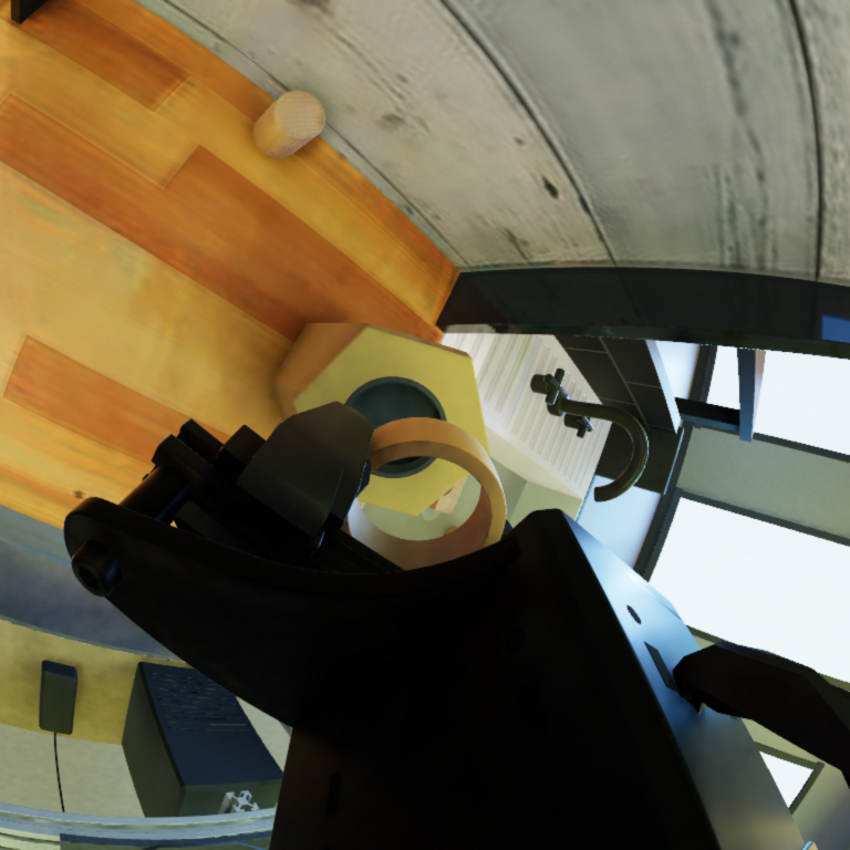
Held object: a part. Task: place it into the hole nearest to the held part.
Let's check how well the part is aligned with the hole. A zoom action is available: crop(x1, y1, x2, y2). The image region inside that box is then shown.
crop(340, 200, 700, 560)
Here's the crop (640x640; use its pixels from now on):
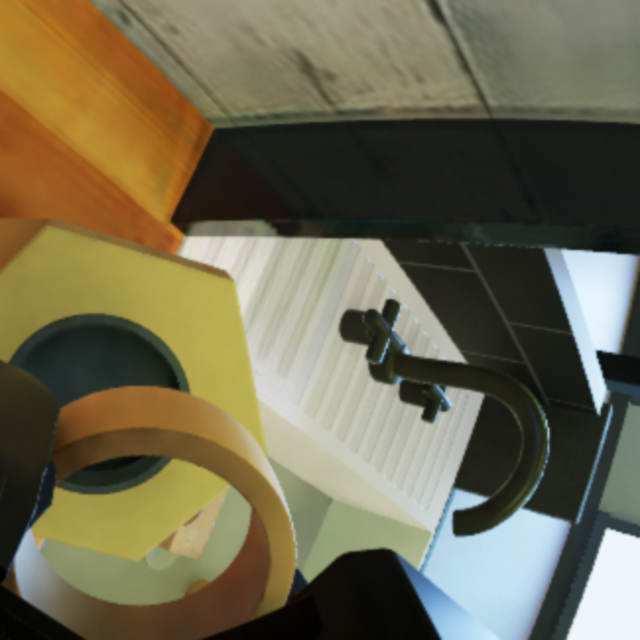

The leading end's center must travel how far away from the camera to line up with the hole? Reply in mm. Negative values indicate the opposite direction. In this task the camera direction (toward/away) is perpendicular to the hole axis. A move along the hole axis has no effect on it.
11

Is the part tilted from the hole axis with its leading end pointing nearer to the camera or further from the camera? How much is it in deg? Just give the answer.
0°
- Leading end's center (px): (140, 514)
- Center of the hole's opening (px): (94, 408)
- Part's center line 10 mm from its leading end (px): (141, 550)
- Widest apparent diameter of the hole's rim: 174 px
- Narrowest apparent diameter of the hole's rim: 163 px
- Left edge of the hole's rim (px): (7, 405)
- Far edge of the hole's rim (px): (93, 486)
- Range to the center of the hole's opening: 17.9 cm
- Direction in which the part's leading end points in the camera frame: [-0.03, -0.35, 0.94]
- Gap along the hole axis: 72 mm
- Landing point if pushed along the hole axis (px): (132, 367)
